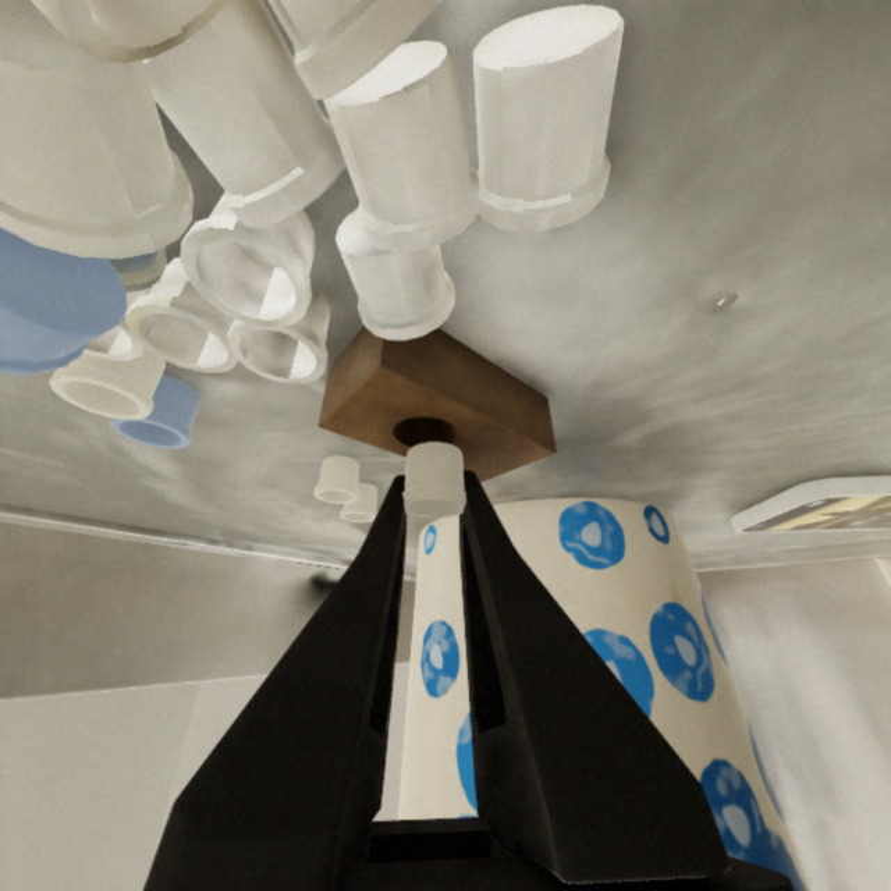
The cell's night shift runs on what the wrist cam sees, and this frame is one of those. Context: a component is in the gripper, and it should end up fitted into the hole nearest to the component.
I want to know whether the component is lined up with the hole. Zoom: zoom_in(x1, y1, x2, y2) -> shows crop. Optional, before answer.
zoom_in(350, 390, 500, 540)
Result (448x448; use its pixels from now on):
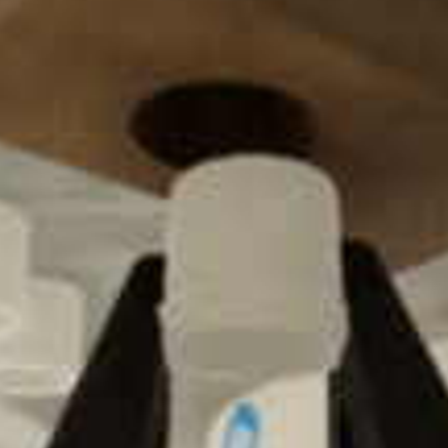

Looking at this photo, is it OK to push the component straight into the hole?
Not yet. Shift the component 2.9 mm left and 8.9 mm towards the camera. Then push it straight in.
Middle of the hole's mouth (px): x=226, y=131
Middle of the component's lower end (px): x=254, y=191
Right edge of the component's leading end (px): x=337, y=193
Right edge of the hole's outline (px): x=322, y=134
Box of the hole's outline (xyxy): [130, 80, 321, 175]
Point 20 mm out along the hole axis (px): x=219, y=335
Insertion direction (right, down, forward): [0.00, -0.88, 0.47]
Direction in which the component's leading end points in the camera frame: [-0.01, -0.88, 0.47]
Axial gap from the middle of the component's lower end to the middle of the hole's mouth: 1.8 mm
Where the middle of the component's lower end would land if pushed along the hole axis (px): x=254, y=175
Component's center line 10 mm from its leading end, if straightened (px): x=252, y=284
